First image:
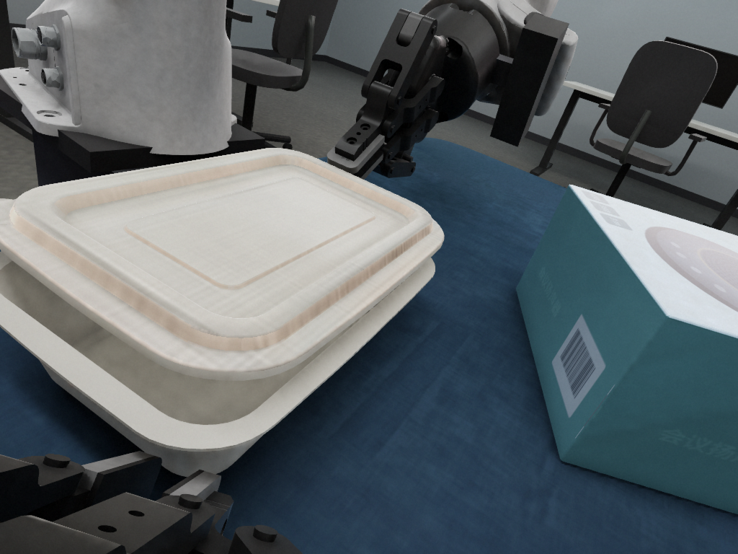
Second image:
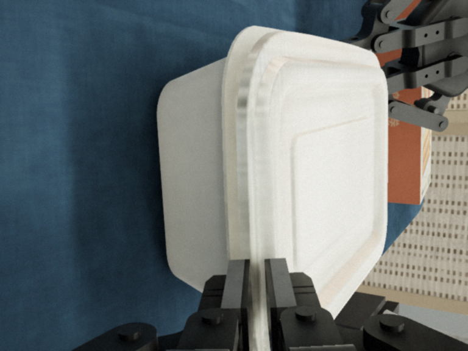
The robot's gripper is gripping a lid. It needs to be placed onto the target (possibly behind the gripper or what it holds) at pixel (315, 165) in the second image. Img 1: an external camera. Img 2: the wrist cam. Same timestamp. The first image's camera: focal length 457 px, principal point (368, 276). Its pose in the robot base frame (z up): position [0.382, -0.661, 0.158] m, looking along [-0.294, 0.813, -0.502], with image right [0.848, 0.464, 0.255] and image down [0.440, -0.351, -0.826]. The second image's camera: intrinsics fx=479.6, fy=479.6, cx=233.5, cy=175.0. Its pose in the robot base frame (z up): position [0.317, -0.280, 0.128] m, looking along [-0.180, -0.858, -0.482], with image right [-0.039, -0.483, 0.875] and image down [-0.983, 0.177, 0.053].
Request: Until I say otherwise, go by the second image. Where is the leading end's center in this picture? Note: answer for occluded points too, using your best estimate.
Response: (332, 180)
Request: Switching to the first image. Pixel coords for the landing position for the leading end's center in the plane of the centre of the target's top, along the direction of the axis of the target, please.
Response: (267, 250)
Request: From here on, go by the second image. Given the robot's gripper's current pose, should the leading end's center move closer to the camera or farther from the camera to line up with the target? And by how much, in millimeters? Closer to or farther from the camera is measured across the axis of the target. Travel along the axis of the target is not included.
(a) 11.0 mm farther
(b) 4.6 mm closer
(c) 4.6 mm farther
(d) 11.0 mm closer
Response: a
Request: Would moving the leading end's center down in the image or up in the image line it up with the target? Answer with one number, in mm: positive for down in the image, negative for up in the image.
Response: -7.2
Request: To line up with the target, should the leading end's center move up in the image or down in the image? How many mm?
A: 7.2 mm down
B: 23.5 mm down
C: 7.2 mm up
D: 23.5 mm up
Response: C
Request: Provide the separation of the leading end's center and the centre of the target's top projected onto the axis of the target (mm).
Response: 12.7 mm
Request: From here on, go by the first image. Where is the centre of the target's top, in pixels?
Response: (258, 263)
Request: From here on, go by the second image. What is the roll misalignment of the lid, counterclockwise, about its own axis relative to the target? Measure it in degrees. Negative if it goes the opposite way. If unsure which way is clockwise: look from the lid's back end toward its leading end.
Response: 0
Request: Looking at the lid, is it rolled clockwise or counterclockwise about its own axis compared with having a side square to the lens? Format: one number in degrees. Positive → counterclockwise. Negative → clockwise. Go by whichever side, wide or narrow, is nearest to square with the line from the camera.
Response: 11
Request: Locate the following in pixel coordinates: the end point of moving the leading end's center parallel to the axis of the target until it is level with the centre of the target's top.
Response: (307, 179)
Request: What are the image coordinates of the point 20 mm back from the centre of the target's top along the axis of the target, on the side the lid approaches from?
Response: (354, 167)
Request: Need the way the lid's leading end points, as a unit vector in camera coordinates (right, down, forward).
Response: [-0.87, -0.05, 0.49]
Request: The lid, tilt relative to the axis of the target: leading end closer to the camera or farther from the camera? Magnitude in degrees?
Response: farther, 1 deg
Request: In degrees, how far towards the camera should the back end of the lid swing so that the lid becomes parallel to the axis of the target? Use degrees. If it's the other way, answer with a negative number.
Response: -1
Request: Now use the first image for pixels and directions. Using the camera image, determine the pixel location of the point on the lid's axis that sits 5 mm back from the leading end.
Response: (273, 217)
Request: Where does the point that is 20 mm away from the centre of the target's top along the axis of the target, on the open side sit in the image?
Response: (264, 224)
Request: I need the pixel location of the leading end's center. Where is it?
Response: (271, 227)
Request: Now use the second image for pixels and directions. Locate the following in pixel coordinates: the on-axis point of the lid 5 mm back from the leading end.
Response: (342, 181)
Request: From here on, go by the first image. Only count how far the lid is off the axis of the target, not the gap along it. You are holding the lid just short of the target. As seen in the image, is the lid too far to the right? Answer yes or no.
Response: Yes
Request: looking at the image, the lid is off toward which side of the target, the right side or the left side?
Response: the right side
